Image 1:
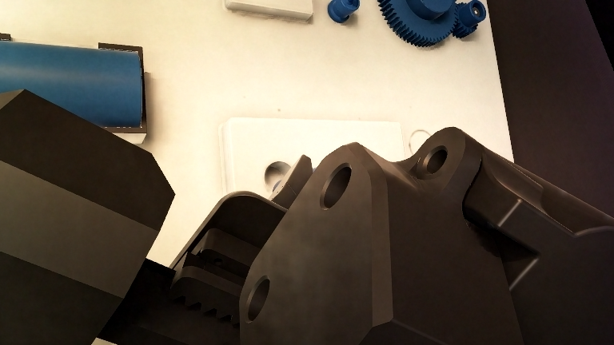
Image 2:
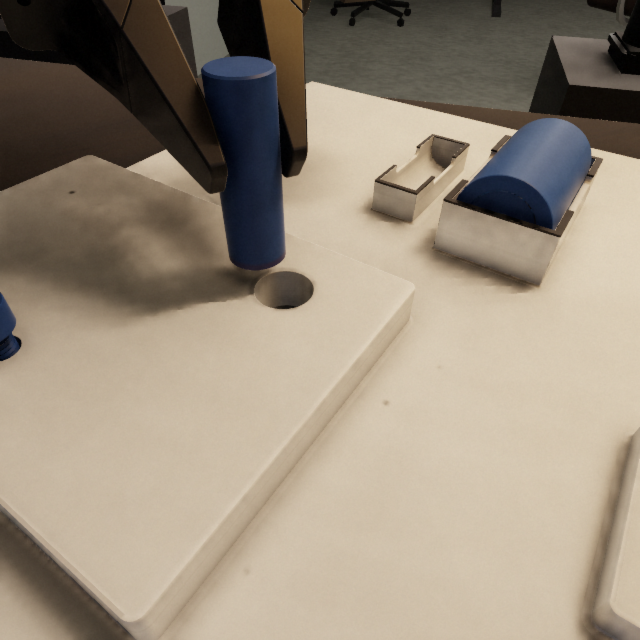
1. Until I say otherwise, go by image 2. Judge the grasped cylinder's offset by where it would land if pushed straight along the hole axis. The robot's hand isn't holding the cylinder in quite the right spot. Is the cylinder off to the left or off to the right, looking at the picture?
It's off to the left.

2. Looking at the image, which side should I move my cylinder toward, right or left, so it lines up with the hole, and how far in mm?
Right, 7 mm

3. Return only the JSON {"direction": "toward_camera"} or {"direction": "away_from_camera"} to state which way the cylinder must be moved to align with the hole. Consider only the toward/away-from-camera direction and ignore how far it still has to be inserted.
{"direction": "toward_camera"}

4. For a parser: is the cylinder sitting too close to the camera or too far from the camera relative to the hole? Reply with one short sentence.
It is too far from the camera.

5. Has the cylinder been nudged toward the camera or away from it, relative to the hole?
Away from it
